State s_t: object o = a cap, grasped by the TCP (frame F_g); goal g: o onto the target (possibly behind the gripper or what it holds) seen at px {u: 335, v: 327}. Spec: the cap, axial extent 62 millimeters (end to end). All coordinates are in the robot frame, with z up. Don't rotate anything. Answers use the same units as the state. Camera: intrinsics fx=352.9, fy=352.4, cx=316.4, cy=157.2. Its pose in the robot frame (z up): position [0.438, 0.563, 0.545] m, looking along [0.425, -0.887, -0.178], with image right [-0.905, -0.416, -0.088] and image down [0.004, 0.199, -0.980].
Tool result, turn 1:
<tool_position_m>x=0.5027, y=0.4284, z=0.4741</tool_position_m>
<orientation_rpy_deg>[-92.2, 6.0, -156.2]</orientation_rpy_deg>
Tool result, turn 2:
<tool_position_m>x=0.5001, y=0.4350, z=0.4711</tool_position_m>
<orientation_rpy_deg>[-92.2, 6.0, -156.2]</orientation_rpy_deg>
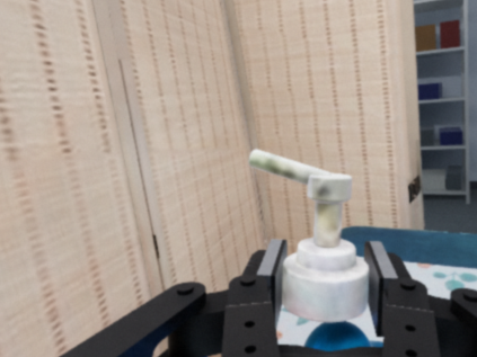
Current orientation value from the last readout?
[-92.2, 6.0, -156.2]
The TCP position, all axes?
x=0.5001, y=0.4350, z=0.4711
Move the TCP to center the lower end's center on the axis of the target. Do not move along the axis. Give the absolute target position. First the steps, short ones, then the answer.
Now at x=0.5001, y=0.4350, z=0.4711
Move by x=-0.0057, y=0.0036, z=0.0000
x: 0.5001 - 0.0057 = 0.4944
y: 0.4350 + 0.0036 = 0.4386
z: 0.4711 + 0.0000 = 0.4711
So: x=0.4944, y=0.4386, z=0.4711
